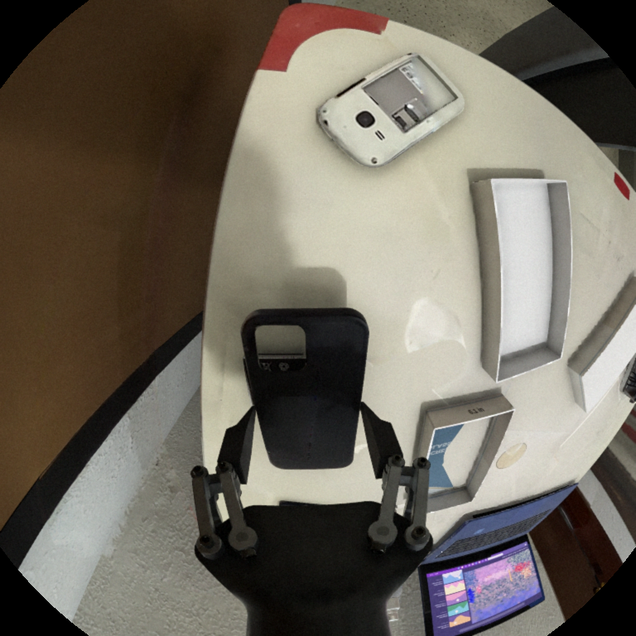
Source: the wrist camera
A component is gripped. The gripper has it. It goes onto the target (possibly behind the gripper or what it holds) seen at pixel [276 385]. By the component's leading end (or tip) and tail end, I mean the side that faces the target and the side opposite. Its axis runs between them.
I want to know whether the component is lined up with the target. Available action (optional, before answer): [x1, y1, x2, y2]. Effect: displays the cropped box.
[200, 290, 460, 550]
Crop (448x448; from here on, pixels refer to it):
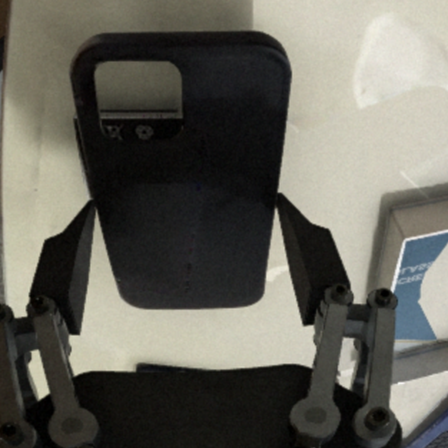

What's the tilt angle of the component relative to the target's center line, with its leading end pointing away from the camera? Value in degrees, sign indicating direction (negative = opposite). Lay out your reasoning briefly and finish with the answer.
Leading end at [186, 196]
10 mm back along its center line: [186, 213]
If it were straight, that would be at [185, 211]
The difference has a component of 2.3 px away from the camera
At about 1.83 px/mm, that's 2.3 / 1.83 = 1.3 mm
Its tail end leans asin(1.3 / 10) = 7° that way, so its leading end points toward the camera
Answer: -7

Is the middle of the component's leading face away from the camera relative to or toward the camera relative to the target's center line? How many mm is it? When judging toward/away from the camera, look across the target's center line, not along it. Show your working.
Leading end at [186, 196], target at [131, 165]
Gap along the axis ≈ 22.9 mm
Pushed straight on, it lands at [188, 165]
Its miss has a component of 9.7 px toward the camera
Scale that way ≈ 1.72 px/mm
Offset = 9.7 / 1.72 = 5.6 mm
Answer: toward, 5.6 mm

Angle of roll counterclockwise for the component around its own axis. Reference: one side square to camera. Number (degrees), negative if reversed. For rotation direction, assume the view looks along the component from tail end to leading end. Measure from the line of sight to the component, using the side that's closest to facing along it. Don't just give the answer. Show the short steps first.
Across its leading end, its midline runs from [100, 197] to [272, 191]
Square to the camera, that would run from [100, 196] to [272, 193]
So it's rolled about 2° counterclockwise
Answer: 2

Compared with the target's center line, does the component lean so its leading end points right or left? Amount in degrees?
left, 5 degrees

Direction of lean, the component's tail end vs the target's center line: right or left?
right

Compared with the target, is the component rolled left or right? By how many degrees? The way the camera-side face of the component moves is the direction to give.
0 degrees

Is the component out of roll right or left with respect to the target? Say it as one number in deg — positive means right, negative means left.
0

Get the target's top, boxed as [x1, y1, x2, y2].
[70, 115, 189, 209]

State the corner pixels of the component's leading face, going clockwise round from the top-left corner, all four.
[68, 33], [288, 25], [260, 288], [125, 292]

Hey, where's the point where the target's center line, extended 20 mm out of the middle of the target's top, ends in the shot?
[125, 191]

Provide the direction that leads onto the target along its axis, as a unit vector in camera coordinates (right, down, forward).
[0.02, -0.35, 0.94]

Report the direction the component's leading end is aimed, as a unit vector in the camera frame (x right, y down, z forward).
[-0.04, -0.48, 0.88]

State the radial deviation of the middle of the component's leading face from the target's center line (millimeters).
26.9 mm
